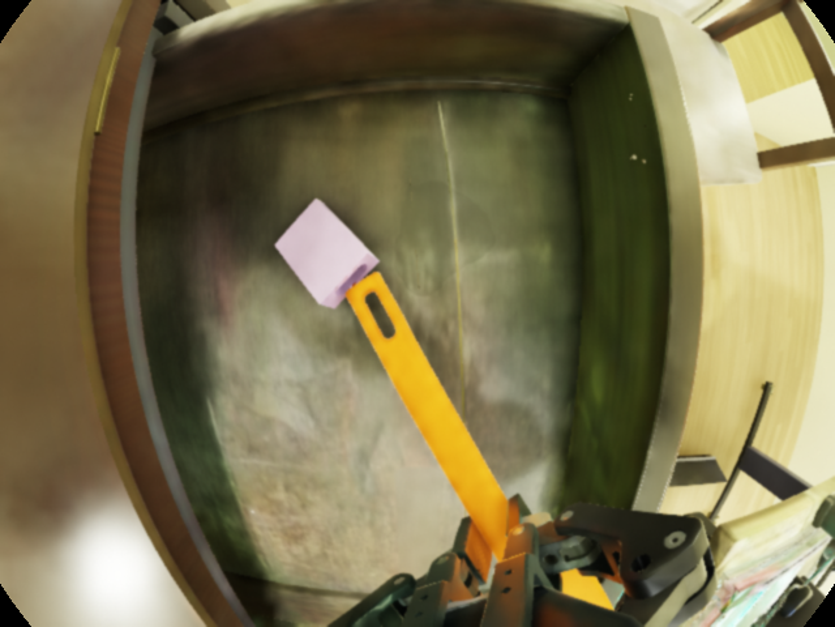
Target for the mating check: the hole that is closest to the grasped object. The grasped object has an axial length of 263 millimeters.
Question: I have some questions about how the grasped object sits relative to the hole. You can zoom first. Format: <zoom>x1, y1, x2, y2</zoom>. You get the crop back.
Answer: <zoom>290, 260, 480, 450</zoom>
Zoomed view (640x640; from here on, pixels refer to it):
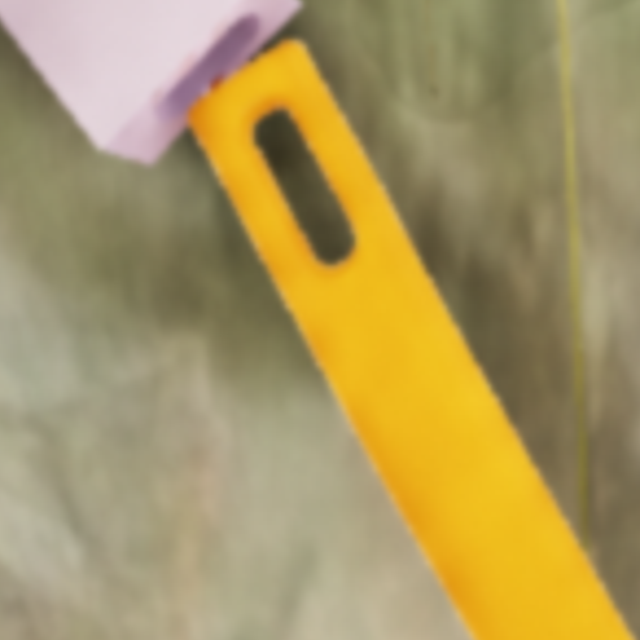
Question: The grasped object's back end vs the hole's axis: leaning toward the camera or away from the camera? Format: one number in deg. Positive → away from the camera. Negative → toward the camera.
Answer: 5
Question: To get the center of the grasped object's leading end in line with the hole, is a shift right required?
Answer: no
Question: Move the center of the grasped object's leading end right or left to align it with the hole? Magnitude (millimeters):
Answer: left, 3.1 mm
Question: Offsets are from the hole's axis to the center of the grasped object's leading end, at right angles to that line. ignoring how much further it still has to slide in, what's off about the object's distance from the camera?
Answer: it's too far
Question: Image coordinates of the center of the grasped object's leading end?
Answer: [239, 73]
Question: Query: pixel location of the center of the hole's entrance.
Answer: [207, 68]
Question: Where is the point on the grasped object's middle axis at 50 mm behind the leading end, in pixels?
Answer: [397, 365]
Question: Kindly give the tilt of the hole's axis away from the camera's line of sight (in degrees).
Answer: 61°
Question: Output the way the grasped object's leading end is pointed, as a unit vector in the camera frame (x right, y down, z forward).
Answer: [-0.49, -0.84, 0.22]
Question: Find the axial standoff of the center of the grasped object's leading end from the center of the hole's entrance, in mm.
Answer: 2.7 mm
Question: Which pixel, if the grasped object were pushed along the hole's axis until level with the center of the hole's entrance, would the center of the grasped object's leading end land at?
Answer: [229, 61]
